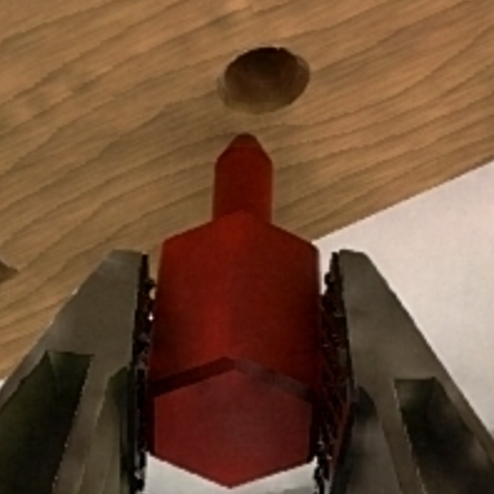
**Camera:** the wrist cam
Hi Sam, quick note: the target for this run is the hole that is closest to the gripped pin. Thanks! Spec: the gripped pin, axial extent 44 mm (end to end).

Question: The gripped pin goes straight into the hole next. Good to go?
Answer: Not yet. Swing the gripped pin's tail end 10 degrees right and 11 degrees to the far side, pivoting on its leading end. Shift the gripped pin 3.8 mm right and 8.0 mm to the near side. Then guide it straight in.

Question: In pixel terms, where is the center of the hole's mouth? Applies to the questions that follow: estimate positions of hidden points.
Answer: (263, 81)

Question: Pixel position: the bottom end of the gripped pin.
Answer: (245, 142)

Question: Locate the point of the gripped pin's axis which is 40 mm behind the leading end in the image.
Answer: (233, 399)

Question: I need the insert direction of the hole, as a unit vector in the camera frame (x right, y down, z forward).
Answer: [-0.18, -0.70, 0.69]

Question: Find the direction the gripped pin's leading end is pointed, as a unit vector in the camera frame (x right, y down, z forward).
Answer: [0.02, -0.60, 0.80]

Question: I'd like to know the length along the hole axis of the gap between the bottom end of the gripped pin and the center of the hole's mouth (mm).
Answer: 1.4 mm

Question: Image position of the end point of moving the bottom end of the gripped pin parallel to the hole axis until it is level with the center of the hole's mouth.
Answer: (243, 133)

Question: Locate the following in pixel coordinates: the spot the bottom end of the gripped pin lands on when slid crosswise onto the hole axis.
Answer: (265, 89)
